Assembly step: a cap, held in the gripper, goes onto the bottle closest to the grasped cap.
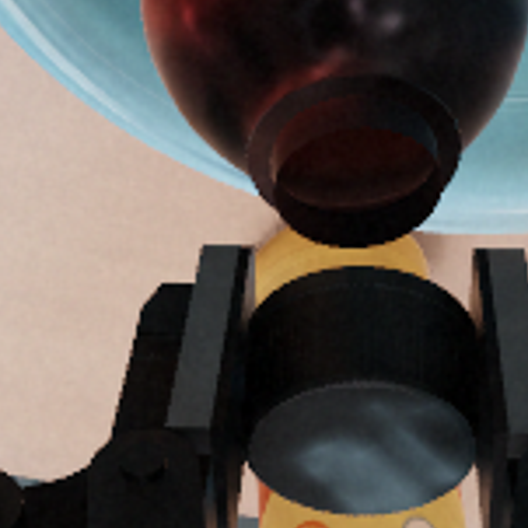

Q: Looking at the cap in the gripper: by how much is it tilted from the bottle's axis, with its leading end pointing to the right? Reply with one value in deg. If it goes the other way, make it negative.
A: 5
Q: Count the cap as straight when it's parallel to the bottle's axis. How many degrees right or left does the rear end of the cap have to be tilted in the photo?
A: 5° right.
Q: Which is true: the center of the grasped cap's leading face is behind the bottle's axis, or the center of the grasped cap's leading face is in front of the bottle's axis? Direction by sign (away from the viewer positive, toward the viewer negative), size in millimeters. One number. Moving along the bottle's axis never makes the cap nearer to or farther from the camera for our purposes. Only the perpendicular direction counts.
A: 1.5
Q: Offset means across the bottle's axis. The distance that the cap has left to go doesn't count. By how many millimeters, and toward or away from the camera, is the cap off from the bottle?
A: 1.5 mm away from the camera.
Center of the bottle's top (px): [354, 157]
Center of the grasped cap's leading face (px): [361, 342]
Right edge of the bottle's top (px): [462, 145]
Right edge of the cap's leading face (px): [477, 337]
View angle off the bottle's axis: 44°
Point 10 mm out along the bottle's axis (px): [360, 205]
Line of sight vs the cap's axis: 51°
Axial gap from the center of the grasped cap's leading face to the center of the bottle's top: 33.7 mm
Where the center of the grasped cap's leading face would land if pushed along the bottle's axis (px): [342, 166]
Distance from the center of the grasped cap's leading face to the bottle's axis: 2.5 mm
